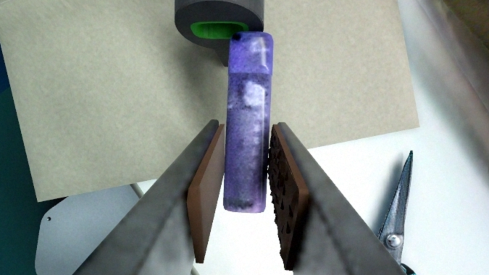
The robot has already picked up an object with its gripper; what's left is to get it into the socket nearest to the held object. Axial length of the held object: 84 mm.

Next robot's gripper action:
Shift the object 14.9 mm left and 1.8 mm toward the camera. Then push it straight in.
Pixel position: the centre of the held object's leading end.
(251, 36)
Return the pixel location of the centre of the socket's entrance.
(220, 30)
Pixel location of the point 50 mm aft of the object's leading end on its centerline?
(247, 140)
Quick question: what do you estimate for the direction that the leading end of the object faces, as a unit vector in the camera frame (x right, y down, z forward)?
[0.04, -1.00, -0.03]
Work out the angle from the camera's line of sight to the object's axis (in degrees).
62°
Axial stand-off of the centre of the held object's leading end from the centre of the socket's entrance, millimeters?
1.0 mm
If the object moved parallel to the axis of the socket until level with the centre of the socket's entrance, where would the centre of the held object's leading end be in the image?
(251, 34)
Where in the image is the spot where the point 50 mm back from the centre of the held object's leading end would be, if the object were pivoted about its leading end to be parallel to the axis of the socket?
(249, 140)
